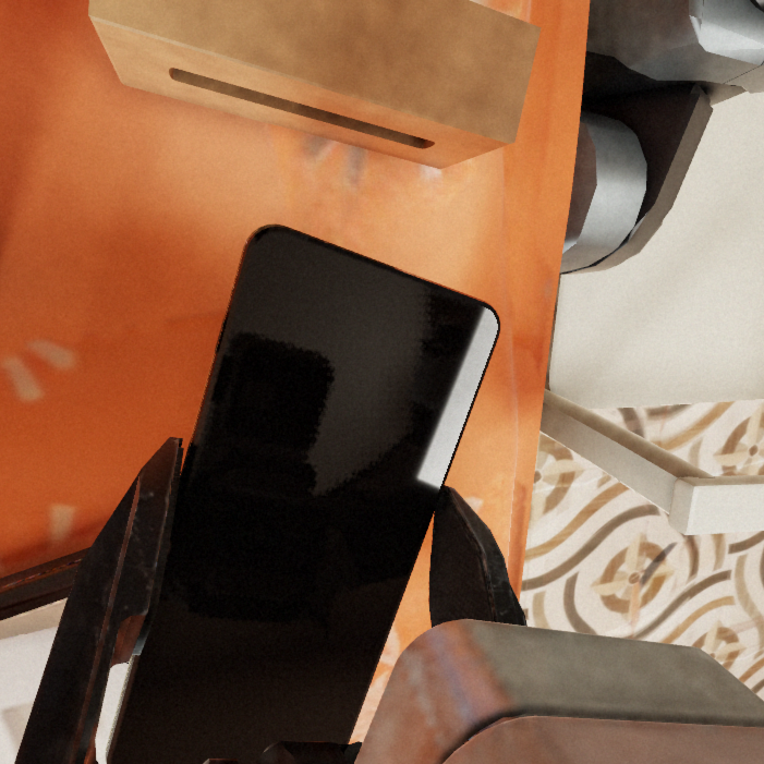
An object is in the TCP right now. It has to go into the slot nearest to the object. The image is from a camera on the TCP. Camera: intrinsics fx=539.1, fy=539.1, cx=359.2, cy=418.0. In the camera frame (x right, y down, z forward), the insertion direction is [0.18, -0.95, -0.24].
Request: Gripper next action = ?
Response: Swing the object's rear end 7.9 degrees to the right and 2.5 degrees away from the viewer, pivoting on its leading end. Move the object 2.79 cm to the left and 2.52 cm away from the viewer. Then guide it straight in.

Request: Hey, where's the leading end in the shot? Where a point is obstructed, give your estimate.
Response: (389, 265)

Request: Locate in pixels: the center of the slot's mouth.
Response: (309, 112)

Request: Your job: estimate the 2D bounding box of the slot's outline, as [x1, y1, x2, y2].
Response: [167, 65, 438, 149]

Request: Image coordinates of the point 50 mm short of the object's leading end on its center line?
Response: (331, 443)

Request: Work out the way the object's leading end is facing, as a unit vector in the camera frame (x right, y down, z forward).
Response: [0.31, -0.93, -0.18]

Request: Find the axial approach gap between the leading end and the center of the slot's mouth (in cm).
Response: 3.80 cm

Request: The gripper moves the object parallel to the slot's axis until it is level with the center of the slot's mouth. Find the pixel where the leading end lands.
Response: (419, 105)
